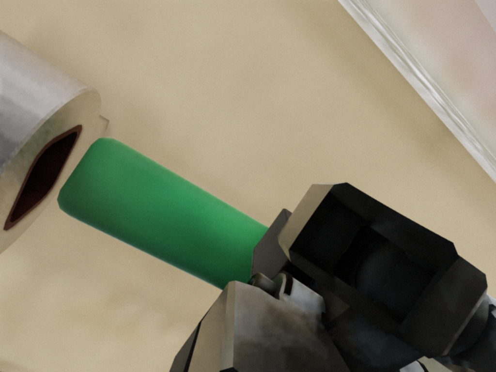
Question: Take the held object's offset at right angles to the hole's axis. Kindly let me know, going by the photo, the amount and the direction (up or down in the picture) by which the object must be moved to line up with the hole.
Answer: Down, 5.6 mm
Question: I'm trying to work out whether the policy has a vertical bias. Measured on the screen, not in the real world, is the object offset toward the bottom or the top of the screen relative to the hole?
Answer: Top
